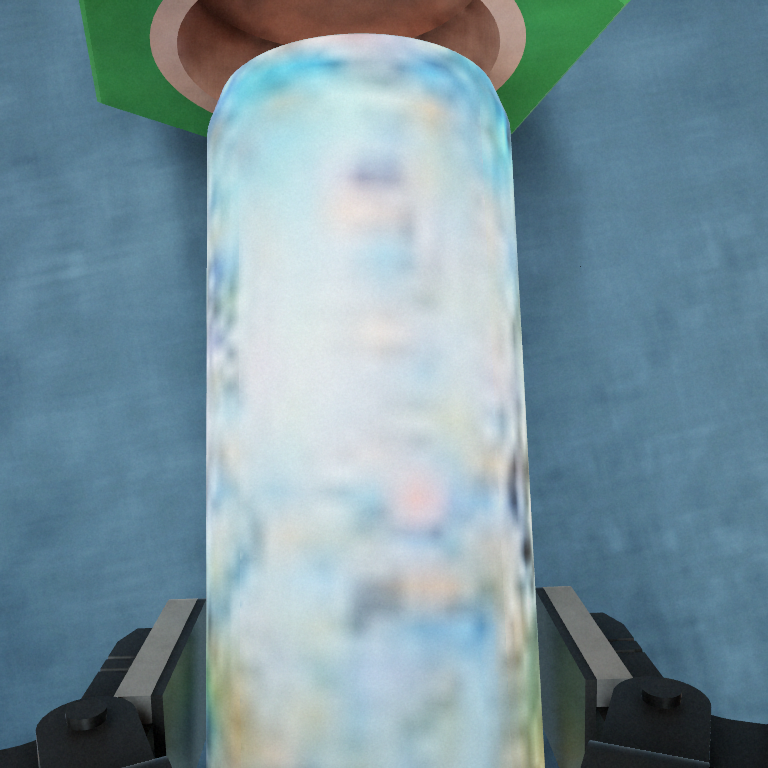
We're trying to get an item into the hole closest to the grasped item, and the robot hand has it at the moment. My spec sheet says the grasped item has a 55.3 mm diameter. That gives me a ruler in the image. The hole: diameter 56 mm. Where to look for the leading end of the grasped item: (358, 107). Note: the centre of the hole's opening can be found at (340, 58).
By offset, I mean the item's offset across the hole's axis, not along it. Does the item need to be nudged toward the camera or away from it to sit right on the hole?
Toward it

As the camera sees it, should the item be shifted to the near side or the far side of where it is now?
the near side

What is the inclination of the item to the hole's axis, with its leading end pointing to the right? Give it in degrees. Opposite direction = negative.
0

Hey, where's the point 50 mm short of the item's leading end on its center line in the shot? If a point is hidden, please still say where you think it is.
(365, 371)

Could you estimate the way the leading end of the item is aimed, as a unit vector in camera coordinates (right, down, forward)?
[-0.03, -0.99, 0.15]

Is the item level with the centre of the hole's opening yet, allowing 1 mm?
no

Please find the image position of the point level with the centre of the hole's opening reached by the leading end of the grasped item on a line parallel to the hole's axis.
(358, 84)

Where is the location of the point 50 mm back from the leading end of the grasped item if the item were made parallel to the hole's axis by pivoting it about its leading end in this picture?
(367, 371)
